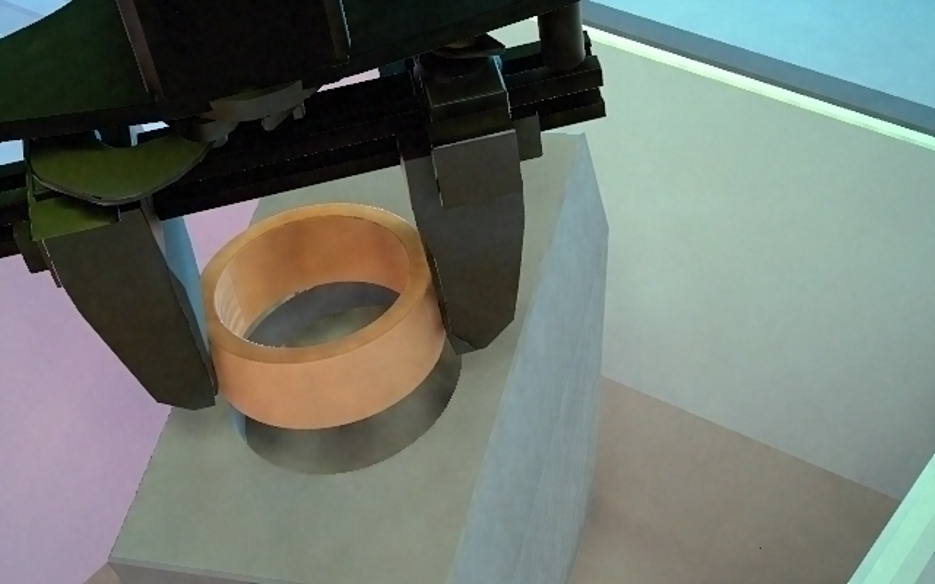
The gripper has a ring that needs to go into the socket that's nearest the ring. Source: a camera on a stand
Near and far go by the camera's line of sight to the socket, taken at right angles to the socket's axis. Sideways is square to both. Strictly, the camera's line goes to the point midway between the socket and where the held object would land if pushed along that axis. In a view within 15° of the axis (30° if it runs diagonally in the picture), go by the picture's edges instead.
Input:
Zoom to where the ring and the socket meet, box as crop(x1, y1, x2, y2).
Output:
crop(10, 114, 480, 584)
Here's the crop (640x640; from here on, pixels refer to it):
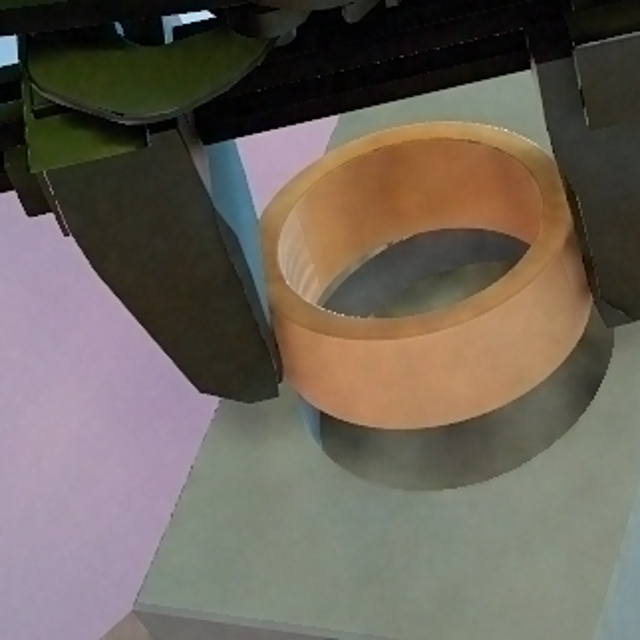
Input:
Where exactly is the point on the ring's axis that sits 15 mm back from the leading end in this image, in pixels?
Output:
(409, 224)
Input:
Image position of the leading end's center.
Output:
(434, 314)
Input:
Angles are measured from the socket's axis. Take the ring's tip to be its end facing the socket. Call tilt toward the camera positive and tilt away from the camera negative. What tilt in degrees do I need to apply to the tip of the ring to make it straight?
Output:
-8°
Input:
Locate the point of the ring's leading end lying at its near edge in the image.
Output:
(486, 415)
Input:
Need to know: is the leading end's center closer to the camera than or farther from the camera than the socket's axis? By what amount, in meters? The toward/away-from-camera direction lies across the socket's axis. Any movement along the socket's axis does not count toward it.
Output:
0.000 m
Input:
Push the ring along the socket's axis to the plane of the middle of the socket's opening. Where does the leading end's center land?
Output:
(451, 349)
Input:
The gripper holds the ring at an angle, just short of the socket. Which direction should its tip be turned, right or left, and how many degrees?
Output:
Right, 8 degrees
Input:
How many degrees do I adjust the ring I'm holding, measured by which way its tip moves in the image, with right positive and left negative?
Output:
8°
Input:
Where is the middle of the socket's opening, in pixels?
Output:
(454, 350)
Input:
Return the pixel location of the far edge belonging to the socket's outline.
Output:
(401, 240)
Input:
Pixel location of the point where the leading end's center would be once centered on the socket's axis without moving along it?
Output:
(437, 315)
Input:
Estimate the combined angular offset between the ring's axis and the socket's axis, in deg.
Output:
11°
